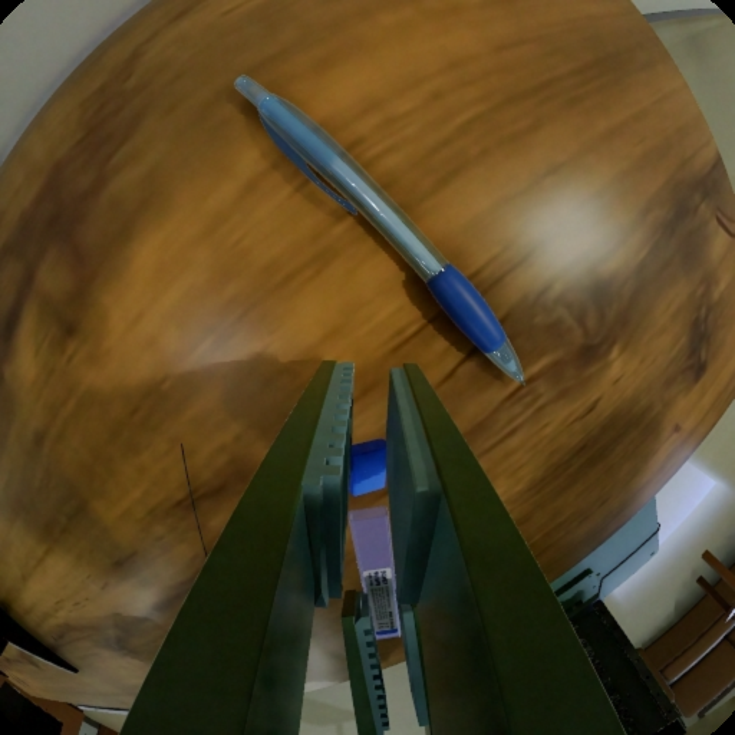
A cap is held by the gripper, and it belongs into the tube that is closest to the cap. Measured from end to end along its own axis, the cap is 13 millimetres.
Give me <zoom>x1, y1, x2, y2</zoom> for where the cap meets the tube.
<zoom>300, 430, 450, 580</zoom>
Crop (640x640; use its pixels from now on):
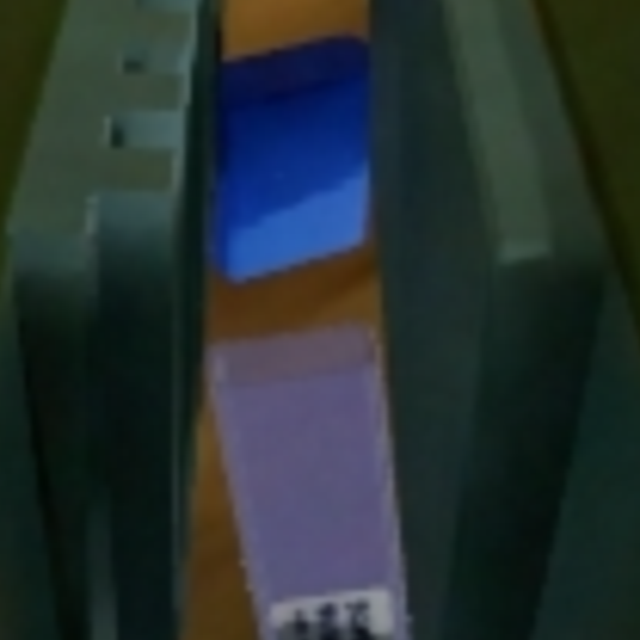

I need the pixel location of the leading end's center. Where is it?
(285, 249)

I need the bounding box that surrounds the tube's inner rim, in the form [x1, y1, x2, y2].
[214, 325, 371, 386]

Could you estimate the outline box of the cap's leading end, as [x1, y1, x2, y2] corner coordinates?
[200, 213, 368, 286]

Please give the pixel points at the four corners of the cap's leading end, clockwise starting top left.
(200, 253), (339, 213), (368, 244), (227, 286)

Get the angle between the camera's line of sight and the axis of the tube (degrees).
48 degrees

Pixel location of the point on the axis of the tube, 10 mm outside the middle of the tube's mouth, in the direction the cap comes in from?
(272, 232)

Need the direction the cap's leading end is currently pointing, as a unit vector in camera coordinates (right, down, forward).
[-0.03, 0.95, 0.30]

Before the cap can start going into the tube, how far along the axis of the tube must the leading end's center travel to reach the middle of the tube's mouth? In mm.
9 mm

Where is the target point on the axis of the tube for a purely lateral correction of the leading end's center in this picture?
(275, 250)

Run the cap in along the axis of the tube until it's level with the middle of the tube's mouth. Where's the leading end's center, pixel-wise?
(301, 355)

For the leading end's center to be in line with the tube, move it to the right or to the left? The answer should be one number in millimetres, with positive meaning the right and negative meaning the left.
-1

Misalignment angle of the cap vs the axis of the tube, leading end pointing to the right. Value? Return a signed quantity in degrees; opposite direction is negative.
-8

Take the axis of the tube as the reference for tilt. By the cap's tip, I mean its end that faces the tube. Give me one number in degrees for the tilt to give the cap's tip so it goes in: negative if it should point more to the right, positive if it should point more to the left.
-8°

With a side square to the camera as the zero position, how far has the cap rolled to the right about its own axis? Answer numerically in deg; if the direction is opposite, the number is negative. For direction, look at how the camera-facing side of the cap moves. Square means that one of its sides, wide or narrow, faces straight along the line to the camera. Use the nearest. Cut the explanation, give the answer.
+29

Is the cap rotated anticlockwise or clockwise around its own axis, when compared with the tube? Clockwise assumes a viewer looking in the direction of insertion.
Anticlockwise

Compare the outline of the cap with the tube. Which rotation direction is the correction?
Clockwise
